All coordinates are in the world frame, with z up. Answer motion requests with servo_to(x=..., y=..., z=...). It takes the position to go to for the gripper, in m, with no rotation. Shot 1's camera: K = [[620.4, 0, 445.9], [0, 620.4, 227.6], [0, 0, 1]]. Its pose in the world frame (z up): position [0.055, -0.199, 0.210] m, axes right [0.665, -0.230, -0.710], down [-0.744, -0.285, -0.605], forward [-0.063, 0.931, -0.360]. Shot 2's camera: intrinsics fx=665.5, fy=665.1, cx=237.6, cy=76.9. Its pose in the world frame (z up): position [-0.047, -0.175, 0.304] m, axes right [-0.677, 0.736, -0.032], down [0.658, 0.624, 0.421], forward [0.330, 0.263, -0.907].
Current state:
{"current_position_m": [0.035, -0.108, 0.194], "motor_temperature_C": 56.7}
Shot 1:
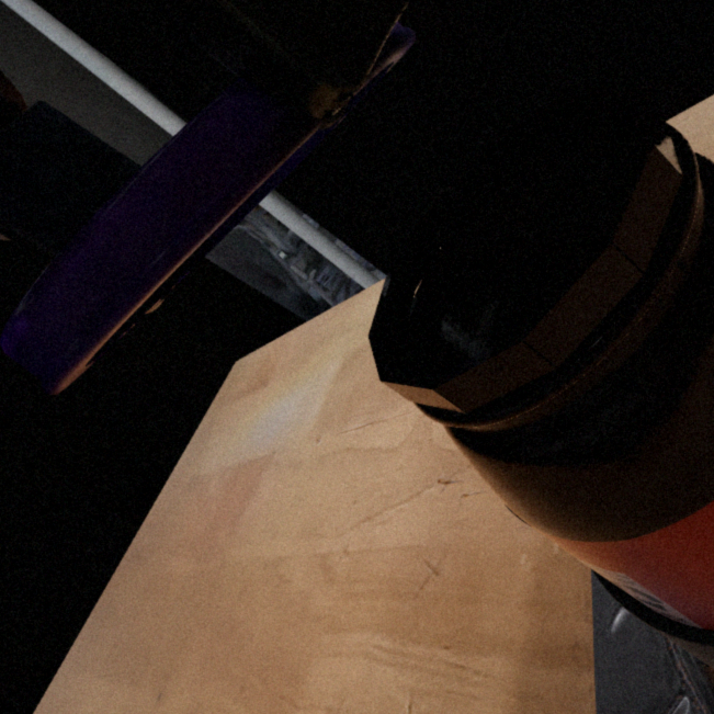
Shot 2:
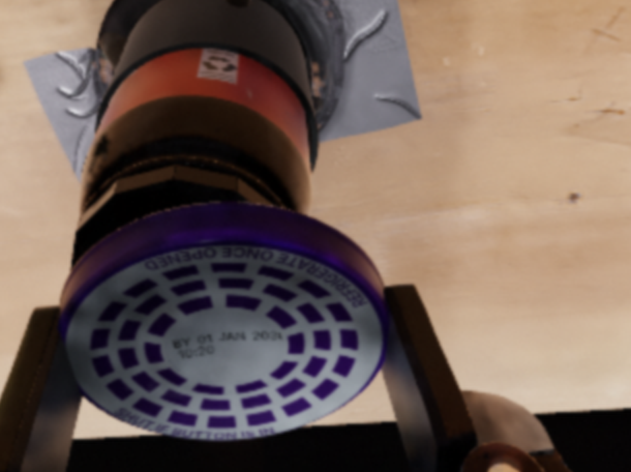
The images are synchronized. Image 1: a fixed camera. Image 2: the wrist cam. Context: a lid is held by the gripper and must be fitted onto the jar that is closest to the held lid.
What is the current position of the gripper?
[0.035, -0.108, 0.194]
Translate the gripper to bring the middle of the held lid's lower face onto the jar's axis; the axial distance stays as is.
servo_to(x=0.056, y=-0.106, z=0.194)
